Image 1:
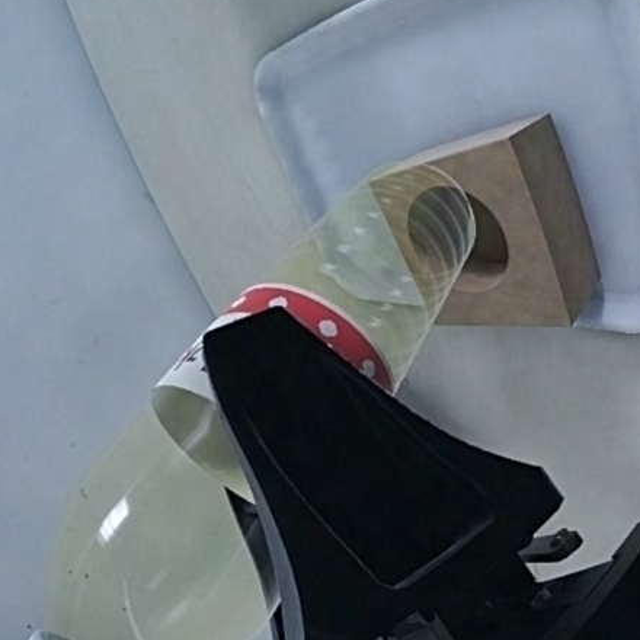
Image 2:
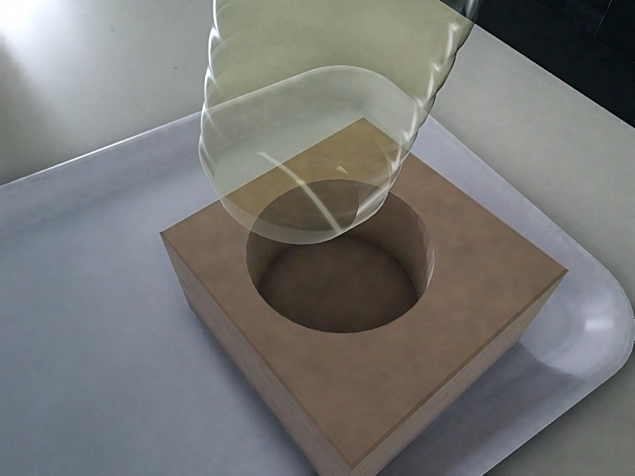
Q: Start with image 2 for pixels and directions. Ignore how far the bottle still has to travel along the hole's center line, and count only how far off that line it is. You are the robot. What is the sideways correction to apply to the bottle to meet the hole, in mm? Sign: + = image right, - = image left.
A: +15 mm
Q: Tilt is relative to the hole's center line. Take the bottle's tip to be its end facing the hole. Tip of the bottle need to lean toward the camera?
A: No
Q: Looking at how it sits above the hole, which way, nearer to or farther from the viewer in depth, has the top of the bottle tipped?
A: Away from the viewer
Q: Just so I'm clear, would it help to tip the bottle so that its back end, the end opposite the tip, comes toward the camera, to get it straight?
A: Yes
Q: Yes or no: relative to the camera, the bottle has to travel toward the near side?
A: Yes
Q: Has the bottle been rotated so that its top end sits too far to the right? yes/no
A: yes
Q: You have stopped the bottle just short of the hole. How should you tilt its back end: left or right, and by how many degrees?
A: Left, 14°
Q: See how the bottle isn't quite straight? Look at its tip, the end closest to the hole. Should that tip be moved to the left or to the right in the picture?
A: Right
